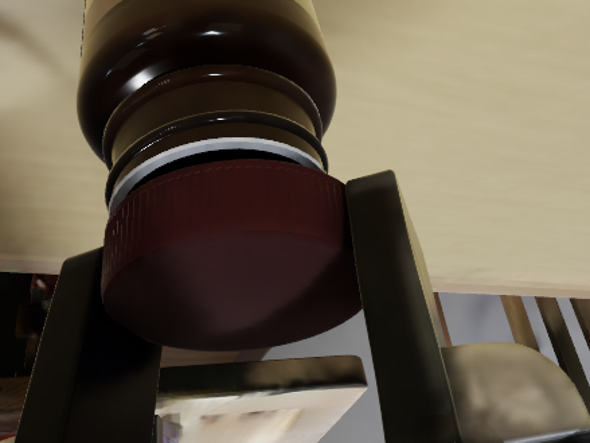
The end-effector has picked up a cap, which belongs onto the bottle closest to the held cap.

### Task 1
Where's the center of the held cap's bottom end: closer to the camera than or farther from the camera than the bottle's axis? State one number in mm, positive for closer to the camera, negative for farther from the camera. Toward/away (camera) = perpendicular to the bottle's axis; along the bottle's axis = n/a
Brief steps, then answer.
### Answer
Leading end at [239, 238], bottle at [223, 213]
Gap along the axis ≈ 3.1 mm
Pushed straight on, it lands at [236, 221]
Its miss has a component of 10.3 px farther from the camera
Scale that way ≈ 3.42 px/mm
Offset = 10.3 / 3.42 = 3.0 mm
Final answer: -3.0
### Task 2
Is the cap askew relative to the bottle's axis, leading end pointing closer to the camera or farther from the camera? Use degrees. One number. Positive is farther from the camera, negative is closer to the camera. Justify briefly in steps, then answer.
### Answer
Leading end at [239, 238]
10 mm back along its center line: [242, 297]
If it were straight, that would be at [246, 296]
The difference has a component of 0.2 px farther from the camera
At about 3.0 px/mm, that's 0.2 / 3.0 = 0.1 mm
Its tail end leans asin(0.1 / 10) = 1° that way, so its leading end points closer to the camera
Final answer: -1
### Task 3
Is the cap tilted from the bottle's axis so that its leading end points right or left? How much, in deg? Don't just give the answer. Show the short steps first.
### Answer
Leading end at [239, 238]
10 mm back along its center line: [242, 297]
If it were straight, that would be at [246, 296]
The difference has a component of 4.6 px left
At about 6.78 px/mm, that's 4.6 / 6.78 = 0.7 mm
Its tail end leans asin(0.7 / 10) = 4° that way, so its leading end points right
Final answer: 4° right
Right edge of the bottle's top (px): [333, 197]
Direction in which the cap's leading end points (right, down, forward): [-0.09, -0.76, 0.65]
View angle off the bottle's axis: 57°
